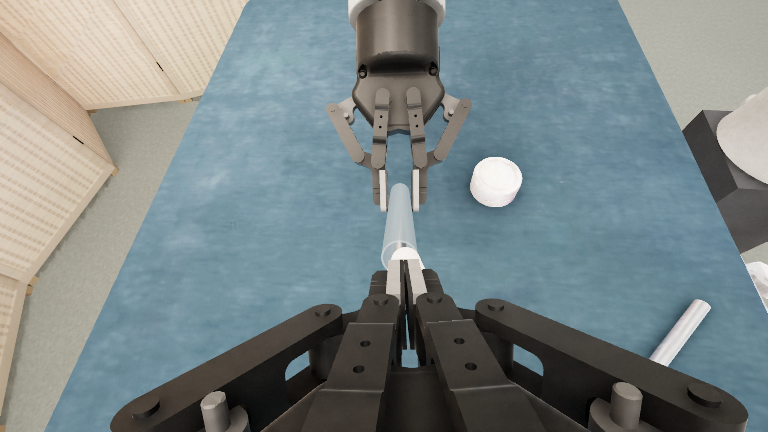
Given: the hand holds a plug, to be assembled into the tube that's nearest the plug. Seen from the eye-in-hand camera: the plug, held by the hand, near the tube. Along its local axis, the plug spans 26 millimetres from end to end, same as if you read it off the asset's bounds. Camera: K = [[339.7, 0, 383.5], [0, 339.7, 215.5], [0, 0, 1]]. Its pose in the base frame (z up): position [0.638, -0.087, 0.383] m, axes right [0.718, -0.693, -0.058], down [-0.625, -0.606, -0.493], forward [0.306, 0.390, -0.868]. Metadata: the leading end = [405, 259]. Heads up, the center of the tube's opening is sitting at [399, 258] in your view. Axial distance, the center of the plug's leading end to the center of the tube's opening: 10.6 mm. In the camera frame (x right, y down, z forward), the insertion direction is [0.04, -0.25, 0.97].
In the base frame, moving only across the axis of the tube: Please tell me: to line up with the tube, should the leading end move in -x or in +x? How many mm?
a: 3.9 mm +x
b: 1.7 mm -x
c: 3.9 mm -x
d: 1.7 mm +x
c
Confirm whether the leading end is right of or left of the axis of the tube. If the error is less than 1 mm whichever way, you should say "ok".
Right
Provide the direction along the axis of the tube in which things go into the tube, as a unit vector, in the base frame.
[0.48, 0.50, -0.72]
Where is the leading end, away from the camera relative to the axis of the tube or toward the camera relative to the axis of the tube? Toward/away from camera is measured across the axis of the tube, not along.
Toward
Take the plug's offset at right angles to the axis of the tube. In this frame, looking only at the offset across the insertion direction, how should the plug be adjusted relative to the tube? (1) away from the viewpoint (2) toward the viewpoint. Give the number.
1
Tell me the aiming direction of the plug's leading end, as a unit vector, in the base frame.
[0.50, 0.52, -0.69]
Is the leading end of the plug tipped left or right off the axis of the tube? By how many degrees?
0 degrees
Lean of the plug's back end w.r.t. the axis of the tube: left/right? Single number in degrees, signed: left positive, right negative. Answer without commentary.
0
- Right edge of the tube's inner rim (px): [416, 257]
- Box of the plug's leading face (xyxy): [391, 246, 419, 272]
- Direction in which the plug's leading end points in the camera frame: [0.04, -0.28, 0.96]
